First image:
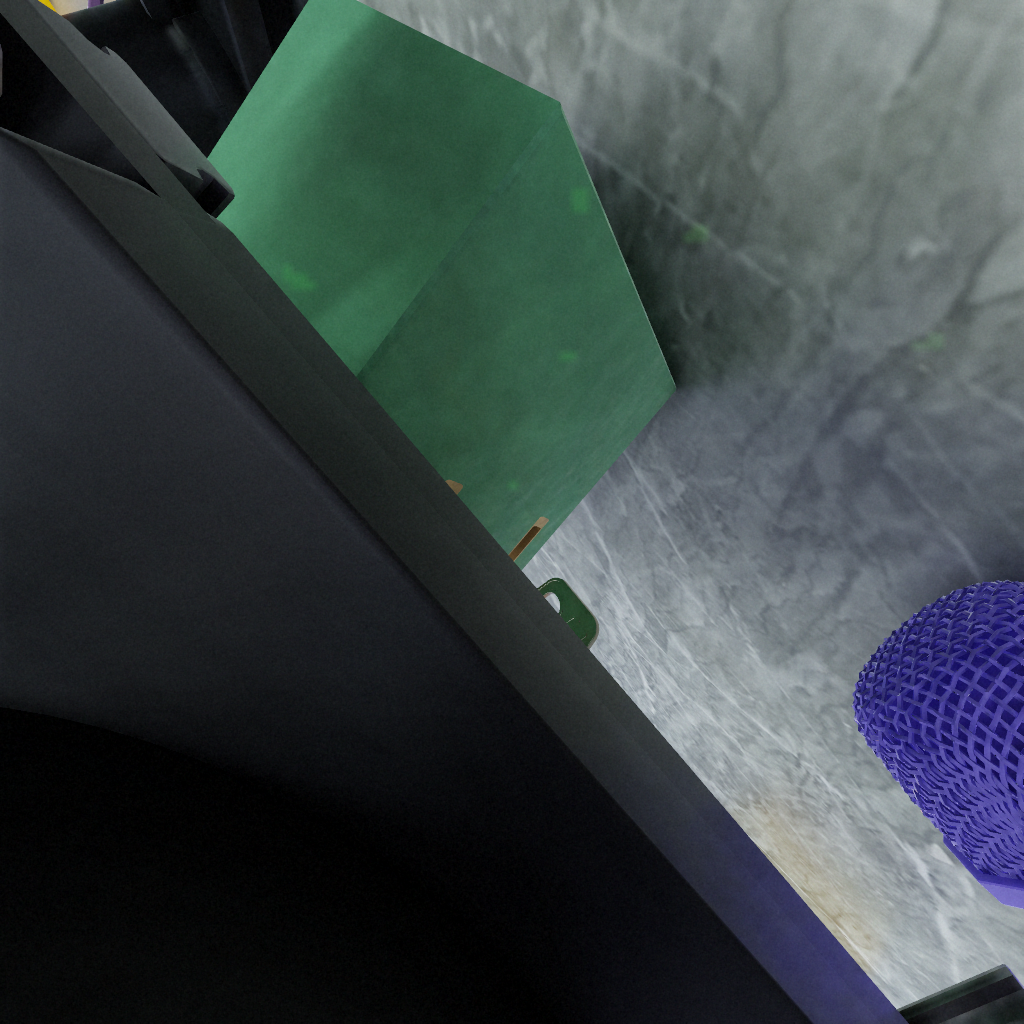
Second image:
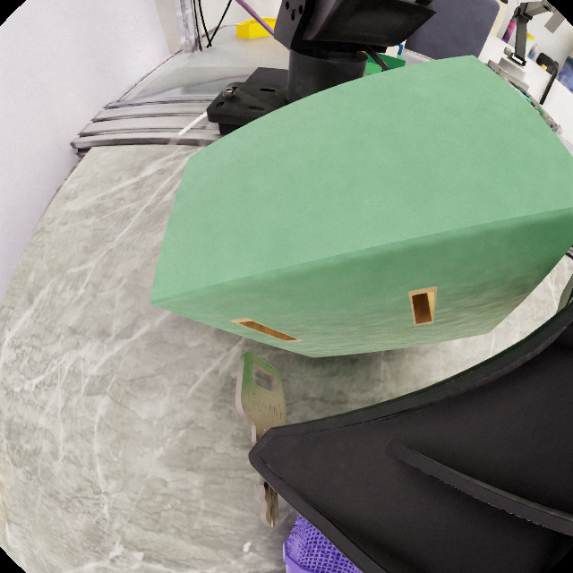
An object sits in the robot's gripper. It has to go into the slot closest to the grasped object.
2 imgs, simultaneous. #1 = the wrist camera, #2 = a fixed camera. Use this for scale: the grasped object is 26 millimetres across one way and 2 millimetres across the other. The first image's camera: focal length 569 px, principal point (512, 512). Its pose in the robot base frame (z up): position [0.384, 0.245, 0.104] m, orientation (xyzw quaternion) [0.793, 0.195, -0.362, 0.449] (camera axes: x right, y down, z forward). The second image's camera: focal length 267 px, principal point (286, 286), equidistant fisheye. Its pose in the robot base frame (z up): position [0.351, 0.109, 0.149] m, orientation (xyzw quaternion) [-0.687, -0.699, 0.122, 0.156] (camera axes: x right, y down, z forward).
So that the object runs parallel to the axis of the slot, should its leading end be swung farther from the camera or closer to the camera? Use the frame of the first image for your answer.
closer
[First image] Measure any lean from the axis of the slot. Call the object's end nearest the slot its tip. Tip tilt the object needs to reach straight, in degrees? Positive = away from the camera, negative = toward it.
-8.5°
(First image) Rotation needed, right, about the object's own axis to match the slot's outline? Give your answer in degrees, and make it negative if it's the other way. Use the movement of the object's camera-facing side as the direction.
-2.3
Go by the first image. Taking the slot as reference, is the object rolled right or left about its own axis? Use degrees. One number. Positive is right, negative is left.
2.3
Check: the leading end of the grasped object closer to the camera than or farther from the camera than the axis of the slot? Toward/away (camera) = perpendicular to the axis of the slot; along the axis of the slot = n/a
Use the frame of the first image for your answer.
farther
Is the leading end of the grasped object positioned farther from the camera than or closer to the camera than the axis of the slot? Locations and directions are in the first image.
farther
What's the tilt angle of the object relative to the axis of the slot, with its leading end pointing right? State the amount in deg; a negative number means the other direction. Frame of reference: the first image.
14.9
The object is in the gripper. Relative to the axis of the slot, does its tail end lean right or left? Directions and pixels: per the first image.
left
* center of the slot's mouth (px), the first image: (502, 568)
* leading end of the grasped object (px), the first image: (527, 596)
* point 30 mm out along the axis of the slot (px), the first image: (582, 650)
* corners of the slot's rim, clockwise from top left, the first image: (534, 525), (541, 528), (473, 608), (463, 608)
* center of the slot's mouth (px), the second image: (271, 332)
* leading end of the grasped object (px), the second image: (262, 361)
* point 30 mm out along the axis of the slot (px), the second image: (269, 424)
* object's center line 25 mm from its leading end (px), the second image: (265, 439)
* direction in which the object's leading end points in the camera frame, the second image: [-0.07, -0.77, 0.63]
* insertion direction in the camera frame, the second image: [0.01, -0.92, 0.39]
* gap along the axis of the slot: 9.5 mm
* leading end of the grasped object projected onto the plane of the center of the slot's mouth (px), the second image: (262, 332)
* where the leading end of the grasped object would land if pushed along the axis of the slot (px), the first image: (503, 572)
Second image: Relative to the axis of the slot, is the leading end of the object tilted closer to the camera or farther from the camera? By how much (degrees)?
16.8° farther
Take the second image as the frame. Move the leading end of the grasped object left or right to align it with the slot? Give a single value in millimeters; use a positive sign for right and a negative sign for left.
2.8
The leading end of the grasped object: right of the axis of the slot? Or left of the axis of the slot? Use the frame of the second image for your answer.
left
